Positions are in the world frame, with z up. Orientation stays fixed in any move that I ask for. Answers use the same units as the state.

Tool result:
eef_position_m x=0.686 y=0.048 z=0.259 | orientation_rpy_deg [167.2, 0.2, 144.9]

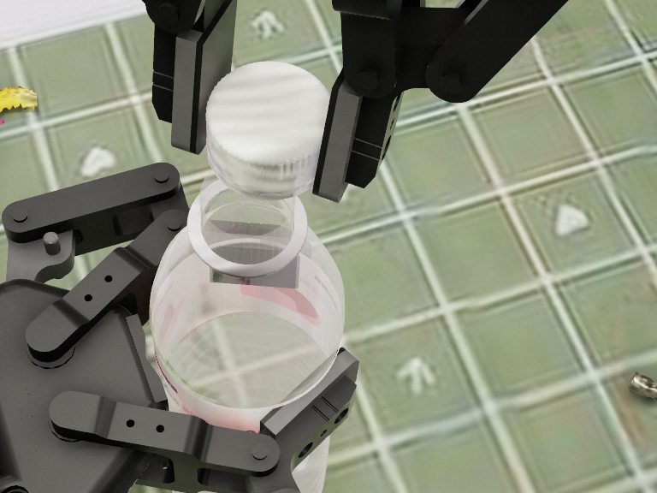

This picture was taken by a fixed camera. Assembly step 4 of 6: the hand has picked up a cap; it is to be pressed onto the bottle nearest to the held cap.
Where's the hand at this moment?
x=0.686 y=0.048 z=0.259

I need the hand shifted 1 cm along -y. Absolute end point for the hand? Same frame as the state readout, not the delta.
x=0.686 y=0.038 z=0.259
